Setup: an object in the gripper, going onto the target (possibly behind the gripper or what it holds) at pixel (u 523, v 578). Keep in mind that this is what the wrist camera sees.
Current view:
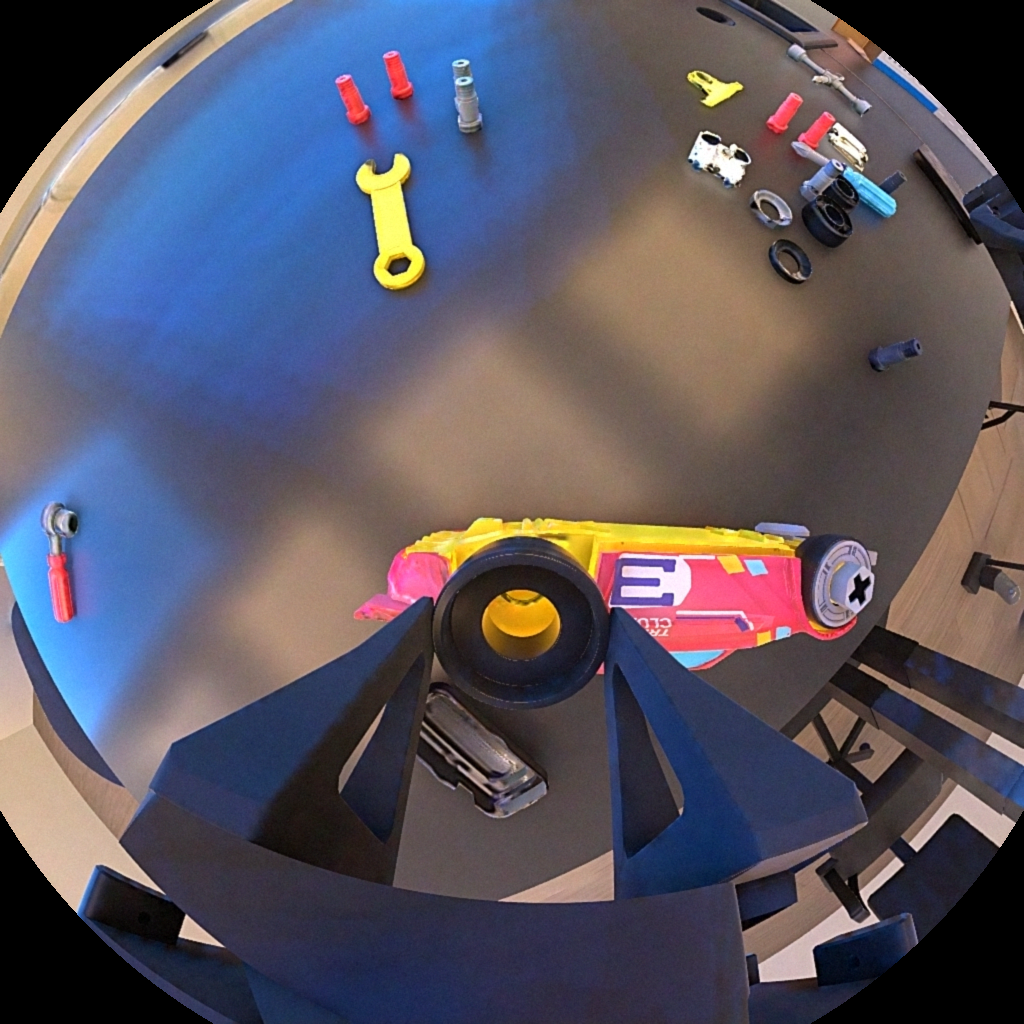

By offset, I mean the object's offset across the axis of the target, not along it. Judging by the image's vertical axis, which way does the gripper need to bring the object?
Up
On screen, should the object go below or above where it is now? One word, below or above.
above
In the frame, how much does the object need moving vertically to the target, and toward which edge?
4.6 mm, toward the top edge
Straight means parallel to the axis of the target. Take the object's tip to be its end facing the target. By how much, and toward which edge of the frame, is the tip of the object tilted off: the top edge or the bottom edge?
6° toward the top edge
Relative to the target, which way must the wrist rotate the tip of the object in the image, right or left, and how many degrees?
Left, 2 degrees
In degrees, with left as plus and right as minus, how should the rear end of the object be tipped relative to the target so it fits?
-2°
